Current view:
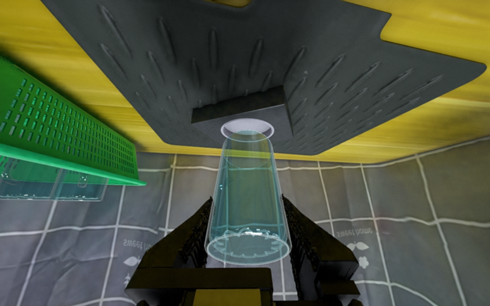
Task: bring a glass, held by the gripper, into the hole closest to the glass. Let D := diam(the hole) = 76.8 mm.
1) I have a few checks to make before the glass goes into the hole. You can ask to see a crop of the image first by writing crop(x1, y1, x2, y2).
crop(100, 60, 340, 300)
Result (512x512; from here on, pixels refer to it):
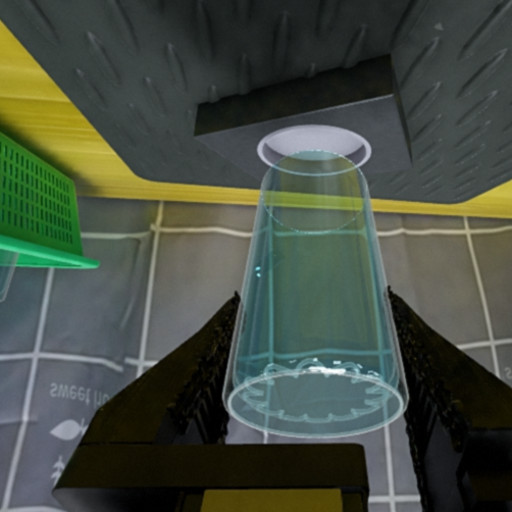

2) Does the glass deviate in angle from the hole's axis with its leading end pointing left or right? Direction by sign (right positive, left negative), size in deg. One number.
-0.7

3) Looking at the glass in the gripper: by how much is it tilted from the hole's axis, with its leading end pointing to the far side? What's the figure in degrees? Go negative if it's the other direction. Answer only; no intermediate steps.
33.4
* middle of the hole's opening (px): x=314, y=154
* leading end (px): x=314, y=195
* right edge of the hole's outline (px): x=365, y=155
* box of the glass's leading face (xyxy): [260, 148, 367, 233]
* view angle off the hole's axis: 64.2 degrees
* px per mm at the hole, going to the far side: 0.6
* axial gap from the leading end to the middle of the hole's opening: 32.7 mm
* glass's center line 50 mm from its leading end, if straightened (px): x=313, y=267
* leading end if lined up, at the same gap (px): x=313, y=196
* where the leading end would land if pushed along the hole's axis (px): x=314, y=154
